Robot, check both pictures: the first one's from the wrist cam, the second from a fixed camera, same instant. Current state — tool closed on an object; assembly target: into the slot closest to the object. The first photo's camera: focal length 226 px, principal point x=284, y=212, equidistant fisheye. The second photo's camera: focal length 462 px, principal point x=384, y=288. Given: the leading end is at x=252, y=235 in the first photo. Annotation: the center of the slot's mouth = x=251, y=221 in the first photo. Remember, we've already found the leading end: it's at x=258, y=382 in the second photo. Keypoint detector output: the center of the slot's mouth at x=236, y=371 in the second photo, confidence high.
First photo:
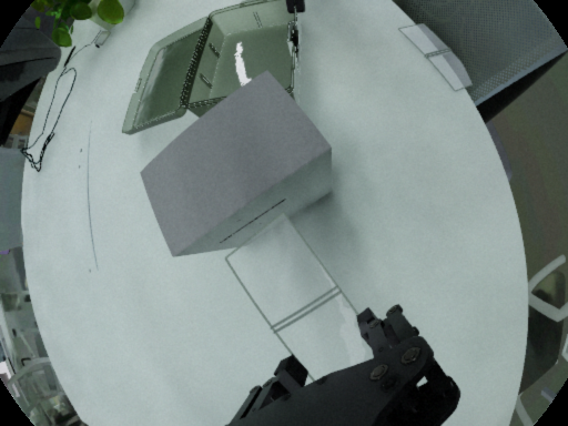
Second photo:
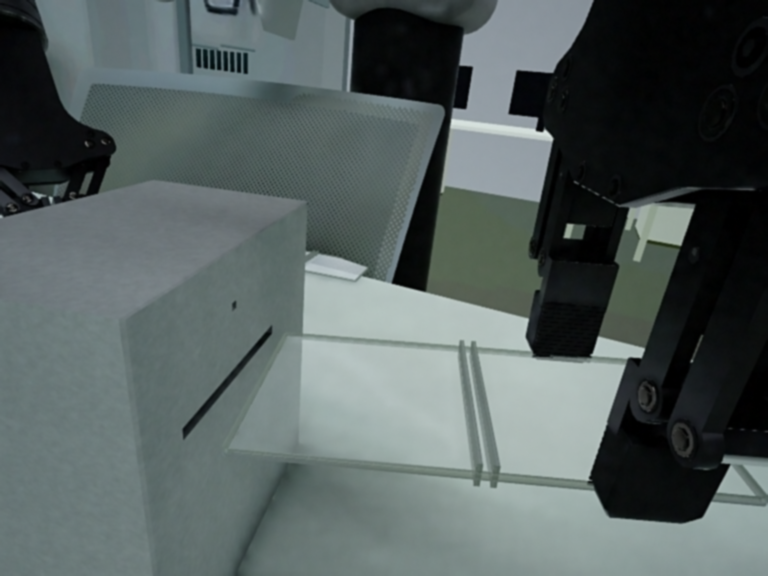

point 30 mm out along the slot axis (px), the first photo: x=276, y=264
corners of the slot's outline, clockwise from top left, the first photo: x=219, y=242, x=285, y=198, x=286, y=199, x=221, y=242
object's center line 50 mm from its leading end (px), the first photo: x=300, y=305
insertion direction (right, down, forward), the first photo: [-0.52, -0.84, 0.18]
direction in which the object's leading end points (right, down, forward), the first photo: [-0.57, -0.78, 0.24]
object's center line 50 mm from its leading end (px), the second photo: x=457, y=399
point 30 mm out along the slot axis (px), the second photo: x=347, y=391
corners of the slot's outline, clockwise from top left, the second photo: x=272, y=324, x=272, y=333, x=183, y=440, x=182, y=428
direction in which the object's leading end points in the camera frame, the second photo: [-1.00, -0.07, 0.05]
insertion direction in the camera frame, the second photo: [-0.98, -0.15, 0.11]
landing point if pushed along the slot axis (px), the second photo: x=229, y=377
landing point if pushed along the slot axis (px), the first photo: x=246, y=225
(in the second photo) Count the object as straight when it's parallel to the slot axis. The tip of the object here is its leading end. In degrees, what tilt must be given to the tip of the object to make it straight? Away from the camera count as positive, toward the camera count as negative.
+2°
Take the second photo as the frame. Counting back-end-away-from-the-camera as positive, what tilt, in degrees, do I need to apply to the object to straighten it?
-2 degrees
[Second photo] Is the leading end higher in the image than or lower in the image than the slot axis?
lower
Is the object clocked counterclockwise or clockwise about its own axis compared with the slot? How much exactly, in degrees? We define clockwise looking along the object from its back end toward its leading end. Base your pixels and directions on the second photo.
counterclockwise, 2 degrees
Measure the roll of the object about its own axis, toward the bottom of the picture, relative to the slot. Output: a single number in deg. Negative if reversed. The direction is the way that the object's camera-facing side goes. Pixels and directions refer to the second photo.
2
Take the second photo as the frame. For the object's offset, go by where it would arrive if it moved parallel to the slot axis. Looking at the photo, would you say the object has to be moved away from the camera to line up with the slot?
Yes
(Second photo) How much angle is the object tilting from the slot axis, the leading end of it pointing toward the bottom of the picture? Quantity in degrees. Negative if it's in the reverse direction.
5
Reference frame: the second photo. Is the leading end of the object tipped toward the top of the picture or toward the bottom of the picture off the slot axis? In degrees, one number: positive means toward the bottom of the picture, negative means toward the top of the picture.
5
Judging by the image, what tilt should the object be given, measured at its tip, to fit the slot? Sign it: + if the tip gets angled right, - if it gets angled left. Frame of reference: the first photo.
3°
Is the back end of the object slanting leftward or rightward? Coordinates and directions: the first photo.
It slants rightward.
